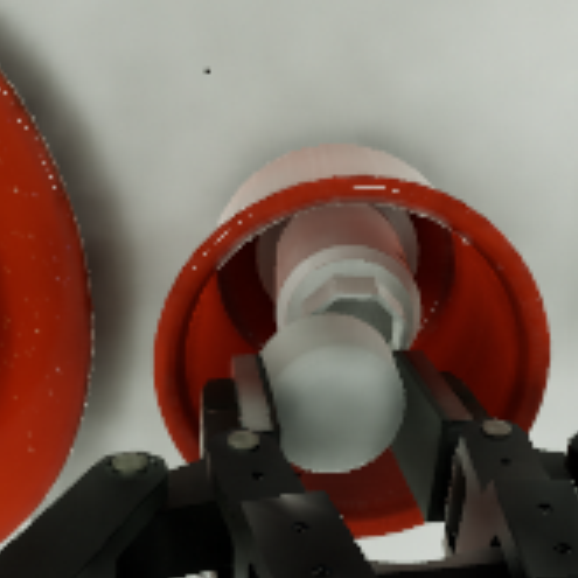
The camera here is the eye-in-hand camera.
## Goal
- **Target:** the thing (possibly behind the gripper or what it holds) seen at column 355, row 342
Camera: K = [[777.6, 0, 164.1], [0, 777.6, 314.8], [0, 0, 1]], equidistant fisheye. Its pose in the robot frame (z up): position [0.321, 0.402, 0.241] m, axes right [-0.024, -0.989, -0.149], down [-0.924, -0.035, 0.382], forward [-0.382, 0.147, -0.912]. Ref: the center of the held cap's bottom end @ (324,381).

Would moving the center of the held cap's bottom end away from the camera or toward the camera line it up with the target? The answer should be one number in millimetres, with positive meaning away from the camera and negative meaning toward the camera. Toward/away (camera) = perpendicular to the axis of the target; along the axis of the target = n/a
-1.7
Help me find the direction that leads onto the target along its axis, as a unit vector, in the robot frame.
[0.00, 0.00, -1.00]
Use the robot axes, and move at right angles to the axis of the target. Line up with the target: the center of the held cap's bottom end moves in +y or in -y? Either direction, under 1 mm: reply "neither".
-y
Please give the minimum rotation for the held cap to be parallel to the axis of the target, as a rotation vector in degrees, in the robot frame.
[-8, -1, 0]
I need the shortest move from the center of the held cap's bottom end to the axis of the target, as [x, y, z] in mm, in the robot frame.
[3.2, -7.6, 0.0]
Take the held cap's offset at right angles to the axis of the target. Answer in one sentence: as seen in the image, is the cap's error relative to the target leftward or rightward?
Its error is leftward.
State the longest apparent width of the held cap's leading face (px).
146 px
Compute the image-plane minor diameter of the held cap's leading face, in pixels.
128 px
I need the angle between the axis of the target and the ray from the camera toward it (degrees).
25 degrees
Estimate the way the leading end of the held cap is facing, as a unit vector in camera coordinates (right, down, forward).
[0.01, -0.37, 0.93]
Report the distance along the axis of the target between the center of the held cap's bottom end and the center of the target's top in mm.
14.1 mm
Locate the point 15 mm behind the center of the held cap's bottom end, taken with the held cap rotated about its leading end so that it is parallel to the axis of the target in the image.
(326,415)
